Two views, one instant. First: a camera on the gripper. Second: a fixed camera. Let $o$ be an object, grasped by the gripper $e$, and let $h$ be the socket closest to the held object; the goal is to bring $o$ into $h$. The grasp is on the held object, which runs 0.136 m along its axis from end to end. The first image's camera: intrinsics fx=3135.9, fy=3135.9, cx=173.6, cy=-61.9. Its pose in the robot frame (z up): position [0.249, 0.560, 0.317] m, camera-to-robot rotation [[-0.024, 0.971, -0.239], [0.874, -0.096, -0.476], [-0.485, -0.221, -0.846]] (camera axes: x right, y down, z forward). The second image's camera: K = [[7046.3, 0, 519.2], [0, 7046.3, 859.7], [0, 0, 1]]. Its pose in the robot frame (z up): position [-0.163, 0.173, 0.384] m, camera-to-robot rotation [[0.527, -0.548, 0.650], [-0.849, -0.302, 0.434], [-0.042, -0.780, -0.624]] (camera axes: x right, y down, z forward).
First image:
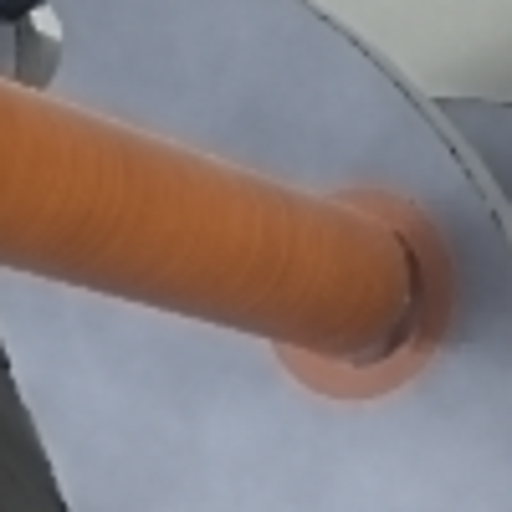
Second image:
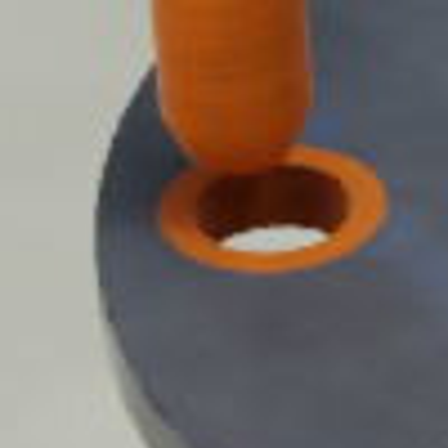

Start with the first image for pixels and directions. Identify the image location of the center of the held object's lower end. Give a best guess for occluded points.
[361, 289]
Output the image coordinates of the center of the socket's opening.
[355, 293]
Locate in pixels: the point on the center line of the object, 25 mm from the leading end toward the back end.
[219, 243]
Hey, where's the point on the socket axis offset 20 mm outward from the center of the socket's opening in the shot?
[245, 261]
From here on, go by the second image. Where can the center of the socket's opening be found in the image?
[272, 208]
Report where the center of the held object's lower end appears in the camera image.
[241, 145]
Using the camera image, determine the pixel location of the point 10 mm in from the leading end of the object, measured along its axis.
[231, 37]
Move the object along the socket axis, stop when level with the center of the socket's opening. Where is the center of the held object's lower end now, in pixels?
[245, 196]
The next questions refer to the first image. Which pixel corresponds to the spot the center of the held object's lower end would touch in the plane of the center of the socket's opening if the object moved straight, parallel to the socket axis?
[386, 296]
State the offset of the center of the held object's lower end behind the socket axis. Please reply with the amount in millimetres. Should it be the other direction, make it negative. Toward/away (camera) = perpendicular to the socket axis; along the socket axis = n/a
-2.8
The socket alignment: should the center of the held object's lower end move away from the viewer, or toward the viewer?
away
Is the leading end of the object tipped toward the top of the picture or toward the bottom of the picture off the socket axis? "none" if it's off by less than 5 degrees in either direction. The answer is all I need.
none
